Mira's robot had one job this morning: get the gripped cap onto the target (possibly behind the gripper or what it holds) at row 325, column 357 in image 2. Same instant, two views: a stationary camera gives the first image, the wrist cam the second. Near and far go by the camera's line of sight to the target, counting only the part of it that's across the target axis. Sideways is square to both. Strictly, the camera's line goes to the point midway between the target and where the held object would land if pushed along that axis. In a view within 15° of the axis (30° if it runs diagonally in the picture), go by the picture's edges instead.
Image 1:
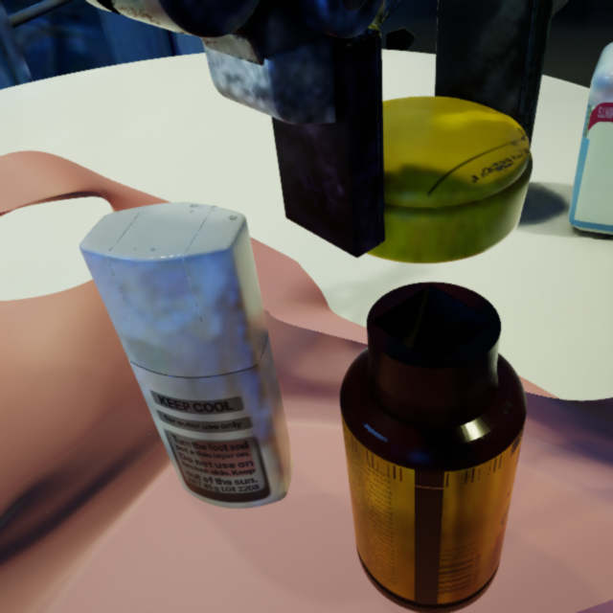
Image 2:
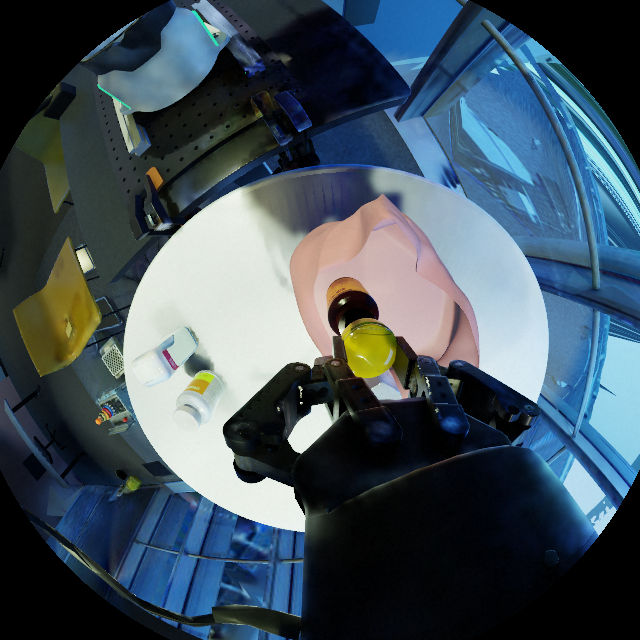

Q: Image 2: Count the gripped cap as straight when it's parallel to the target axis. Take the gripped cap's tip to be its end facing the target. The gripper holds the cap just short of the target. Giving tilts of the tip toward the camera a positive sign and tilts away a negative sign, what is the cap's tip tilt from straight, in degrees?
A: -3°
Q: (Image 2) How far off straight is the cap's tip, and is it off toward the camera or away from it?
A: 3°, away from the camera
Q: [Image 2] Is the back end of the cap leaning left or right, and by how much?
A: Right, 3°
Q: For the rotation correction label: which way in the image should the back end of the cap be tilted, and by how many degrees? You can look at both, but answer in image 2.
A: Left, 3°
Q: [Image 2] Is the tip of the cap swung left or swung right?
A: It's swung left.
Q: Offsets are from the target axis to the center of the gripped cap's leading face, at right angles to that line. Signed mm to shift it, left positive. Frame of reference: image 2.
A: 0.9 mm
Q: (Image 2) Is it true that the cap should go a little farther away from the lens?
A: No
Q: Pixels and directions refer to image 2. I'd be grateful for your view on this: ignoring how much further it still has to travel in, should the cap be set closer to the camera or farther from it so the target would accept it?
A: closer
